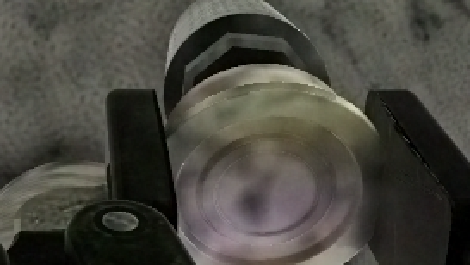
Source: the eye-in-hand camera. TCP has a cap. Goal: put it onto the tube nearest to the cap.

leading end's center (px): (255, 144)
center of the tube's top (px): (251, 108)
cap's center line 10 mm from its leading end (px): (264, 184)
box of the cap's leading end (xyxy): [160, 62, 351, 220]
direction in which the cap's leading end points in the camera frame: [0.01, -0.51, 0.86]

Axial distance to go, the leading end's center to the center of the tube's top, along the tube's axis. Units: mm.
Unclear when looking along the axis: probably 6 to 25 mm. A side view would settle it.
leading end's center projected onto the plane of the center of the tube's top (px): (250, 130)

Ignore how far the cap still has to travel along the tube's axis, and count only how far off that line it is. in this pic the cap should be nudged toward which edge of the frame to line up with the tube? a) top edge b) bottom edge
a

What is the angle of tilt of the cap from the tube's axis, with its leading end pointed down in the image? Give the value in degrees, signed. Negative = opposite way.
-24

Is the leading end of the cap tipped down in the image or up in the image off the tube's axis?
up

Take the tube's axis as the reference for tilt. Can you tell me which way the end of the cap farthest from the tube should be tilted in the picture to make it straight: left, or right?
Left

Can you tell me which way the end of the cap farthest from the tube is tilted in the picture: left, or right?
Right
